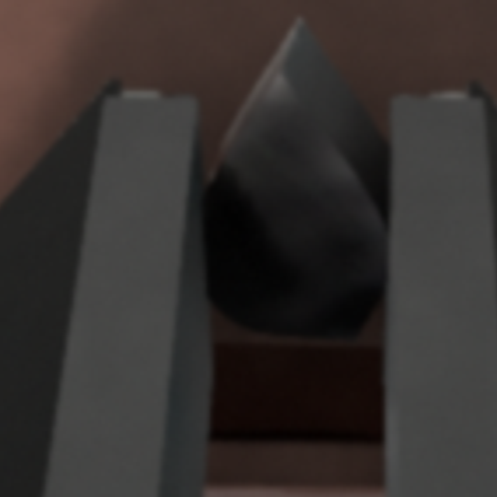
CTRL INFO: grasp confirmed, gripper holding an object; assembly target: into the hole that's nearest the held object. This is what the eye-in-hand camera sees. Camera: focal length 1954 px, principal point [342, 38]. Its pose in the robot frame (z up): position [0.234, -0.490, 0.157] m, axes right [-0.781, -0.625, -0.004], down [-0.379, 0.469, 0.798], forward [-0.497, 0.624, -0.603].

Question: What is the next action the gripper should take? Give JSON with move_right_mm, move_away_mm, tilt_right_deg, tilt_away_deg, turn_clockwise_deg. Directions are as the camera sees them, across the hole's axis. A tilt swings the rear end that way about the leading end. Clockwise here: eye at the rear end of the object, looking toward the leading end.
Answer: {"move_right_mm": -0.4, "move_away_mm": -0.4, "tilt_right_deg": 0, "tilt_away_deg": -12, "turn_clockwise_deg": -12}

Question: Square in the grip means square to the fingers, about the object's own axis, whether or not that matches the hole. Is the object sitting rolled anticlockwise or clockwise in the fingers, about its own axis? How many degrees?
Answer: Clockwise, 11°

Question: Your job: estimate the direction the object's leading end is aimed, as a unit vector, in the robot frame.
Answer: [-0.59, 0.78, 0.22]

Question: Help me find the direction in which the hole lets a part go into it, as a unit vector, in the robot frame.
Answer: [-0.61, 0.80, 0.00]

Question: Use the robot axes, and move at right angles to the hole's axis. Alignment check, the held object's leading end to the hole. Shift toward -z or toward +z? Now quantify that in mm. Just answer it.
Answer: 0 mm

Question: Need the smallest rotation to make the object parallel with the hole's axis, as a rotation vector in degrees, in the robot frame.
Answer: [-10, -8, 0]

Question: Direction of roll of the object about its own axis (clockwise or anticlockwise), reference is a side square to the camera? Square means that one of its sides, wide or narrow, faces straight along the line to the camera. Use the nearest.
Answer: Clockwise

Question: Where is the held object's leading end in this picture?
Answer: [296, 310]

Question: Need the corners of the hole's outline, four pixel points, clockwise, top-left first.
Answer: [182, 342], [398, 346], [399, 444], [176, 440]

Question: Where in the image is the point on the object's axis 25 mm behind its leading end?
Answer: [301, 47]

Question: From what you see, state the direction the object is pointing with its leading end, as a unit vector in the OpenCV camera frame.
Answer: [-0.03, 0.76, 0.65]

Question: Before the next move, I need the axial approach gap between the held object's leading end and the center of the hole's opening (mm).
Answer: 12 mm

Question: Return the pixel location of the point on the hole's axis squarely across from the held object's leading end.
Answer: [290, 315]

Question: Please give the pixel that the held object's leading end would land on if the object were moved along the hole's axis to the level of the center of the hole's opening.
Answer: [295, 387]

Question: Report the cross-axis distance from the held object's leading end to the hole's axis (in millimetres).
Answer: 1 mm

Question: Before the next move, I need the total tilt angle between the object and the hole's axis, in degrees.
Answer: 12°
